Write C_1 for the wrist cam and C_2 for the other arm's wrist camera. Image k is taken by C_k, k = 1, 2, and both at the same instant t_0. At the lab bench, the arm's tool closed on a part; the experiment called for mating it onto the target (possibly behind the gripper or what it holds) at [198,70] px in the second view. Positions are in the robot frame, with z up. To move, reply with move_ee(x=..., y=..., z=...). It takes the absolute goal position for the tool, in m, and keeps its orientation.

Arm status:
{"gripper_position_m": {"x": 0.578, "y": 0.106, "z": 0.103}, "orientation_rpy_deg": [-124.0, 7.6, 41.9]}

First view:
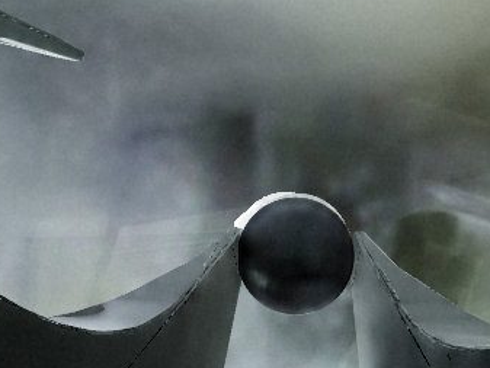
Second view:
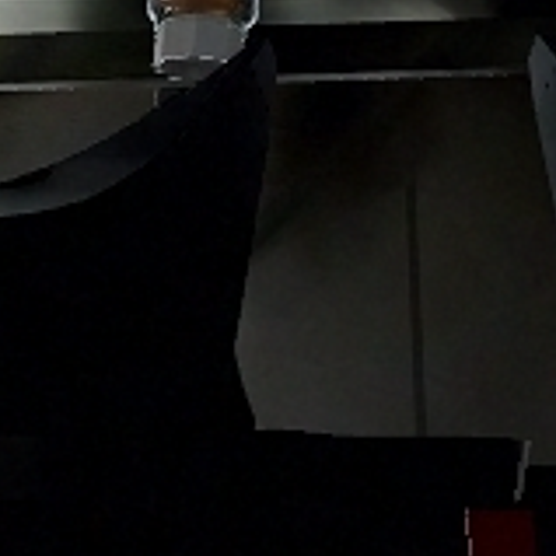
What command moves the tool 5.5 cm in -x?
move_ee(x=0.523, y=0.106, z=0.103)
